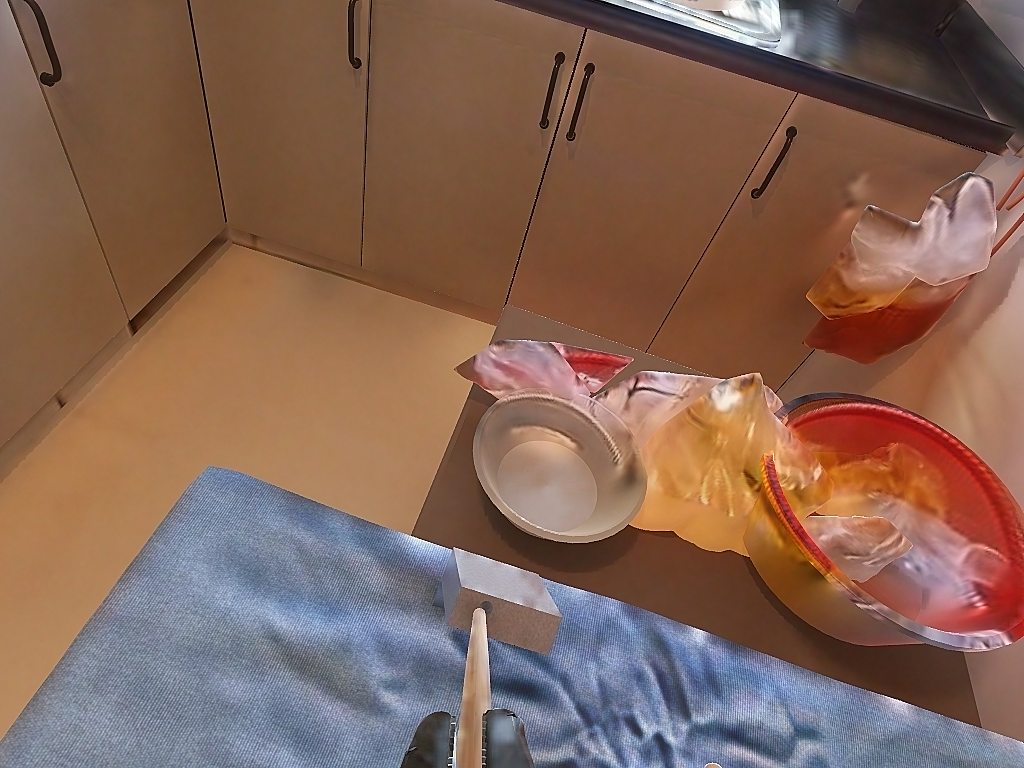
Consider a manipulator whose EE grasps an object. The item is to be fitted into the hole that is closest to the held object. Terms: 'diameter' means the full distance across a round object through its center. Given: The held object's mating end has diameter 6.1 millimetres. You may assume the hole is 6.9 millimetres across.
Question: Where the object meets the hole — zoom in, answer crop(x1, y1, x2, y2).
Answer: crop(440, 570, 540, 670)
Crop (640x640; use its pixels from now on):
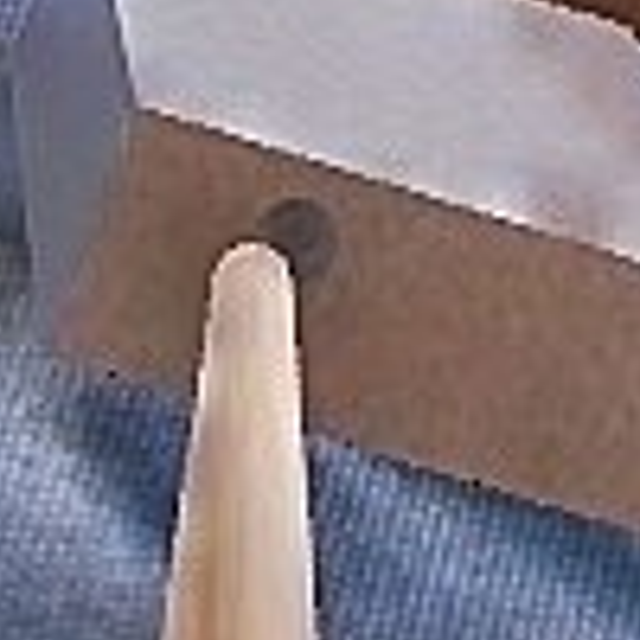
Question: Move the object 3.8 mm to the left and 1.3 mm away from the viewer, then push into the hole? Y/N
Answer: No. That move goes the wrong way. Swing the object's rear end 2° to the right and 16° away from the viewer, pivoting on its leading end. Move the object 3.8 mm to the right and 1.3 mm away from the viewer. Then push it straight in.
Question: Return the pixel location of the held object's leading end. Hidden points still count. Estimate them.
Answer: (251, 281)
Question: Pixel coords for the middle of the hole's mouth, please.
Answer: (295, 243)
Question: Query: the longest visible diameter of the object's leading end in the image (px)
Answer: 81 px
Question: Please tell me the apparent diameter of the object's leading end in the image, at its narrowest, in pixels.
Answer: 76 px
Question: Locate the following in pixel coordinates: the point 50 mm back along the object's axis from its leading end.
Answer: (248, 407)
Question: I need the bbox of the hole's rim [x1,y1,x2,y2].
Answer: [249, 198, 340, 287]
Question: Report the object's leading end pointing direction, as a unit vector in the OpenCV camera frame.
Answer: [-0.05, 0.22, 0.98]
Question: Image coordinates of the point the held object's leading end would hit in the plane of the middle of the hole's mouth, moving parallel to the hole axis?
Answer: (242, 243)
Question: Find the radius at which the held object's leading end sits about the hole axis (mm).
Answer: 4.1 mm
